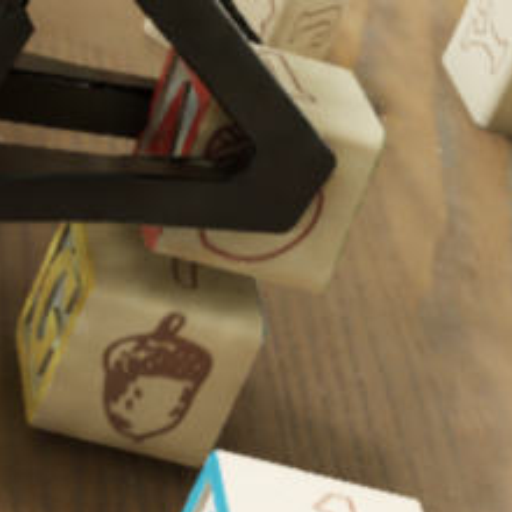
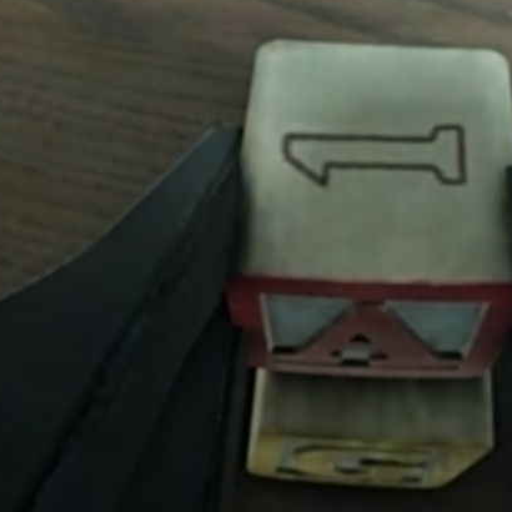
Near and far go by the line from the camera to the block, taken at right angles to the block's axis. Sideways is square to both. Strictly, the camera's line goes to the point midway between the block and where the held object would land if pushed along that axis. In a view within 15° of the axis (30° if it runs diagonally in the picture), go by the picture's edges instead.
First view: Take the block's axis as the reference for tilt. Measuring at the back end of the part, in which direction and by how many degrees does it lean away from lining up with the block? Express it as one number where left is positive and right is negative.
+3°

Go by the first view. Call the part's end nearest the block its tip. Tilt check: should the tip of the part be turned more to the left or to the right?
left

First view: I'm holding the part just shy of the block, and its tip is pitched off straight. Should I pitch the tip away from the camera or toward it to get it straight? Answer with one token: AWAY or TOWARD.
AWAY

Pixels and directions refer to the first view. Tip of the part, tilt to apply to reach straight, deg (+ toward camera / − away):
-7°

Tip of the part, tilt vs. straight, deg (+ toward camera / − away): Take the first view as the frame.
7°

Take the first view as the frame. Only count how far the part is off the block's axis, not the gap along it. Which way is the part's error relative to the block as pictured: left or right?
Right

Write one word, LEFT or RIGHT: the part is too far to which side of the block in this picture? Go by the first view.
RIGHT

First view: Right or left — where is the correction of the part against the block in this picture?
Left

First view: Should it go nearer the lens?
Yes
